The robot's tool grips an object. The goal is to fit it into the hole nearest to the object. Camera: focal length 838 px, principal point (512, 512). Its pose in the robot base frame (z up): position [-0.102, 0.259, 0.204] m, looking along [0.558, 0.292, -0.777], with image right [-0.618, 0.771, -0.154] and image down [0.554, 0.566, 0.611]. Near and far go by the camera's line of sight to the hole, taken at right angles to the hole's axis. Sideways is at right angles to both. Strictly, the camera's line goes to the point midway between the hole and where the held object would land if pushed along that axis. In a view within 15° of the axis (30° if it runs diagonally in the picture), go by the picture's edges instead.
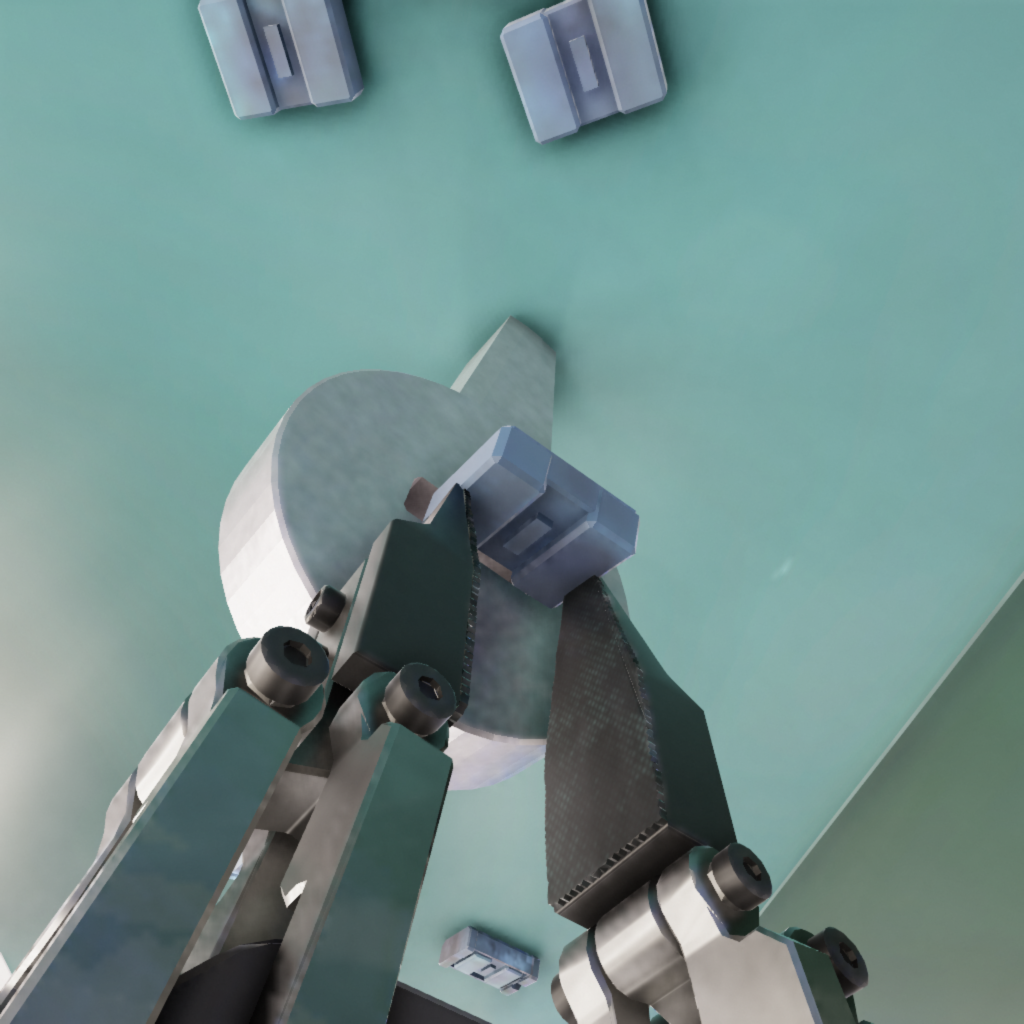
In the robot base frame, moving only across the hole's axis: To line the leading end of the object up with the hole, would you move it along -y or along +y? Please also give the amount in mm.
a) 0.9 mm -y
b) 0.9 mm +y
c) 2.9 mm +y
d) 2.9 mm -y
d

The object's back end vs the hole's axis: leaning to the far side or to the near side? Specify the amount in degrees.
8° to the near side

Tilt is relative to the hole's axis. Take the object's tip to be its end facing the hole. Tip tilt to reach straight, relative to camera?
8° toward the camera.
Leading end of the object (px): (492, 552)
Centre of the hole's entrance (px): (475, 536)

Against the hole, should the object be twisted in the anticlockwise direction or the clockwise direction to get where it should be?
clockwise

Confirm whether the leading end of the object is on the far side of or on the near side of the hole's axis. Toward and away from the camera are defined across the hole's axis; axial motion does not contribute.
Near side

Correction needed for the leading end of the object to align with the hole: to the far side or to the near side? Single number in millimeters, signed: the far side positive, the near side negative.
3.4
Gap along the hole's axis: 3.0 mm

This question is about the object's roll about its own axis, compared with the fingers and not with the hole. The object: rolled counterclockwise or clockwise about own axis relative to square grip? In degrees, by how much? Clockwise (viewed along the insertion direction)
1° counterclockwise
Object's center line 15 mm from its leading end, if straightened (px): (545, 506)
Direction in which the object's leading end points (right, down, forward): [-0.57, 0.48, 0.67]

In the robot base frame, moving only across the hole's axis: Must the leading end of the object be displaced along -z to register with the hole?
Yes

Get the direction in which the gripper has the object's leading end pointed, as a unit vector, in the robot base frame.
[0.99, 0.03, -0.14]

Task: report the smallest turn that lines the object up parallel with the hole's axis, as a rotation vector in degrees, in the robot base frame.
[0, -8, -2]
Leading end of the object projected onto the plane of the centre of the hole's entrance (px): (482, 561)
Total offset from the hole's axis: 5.5 mm
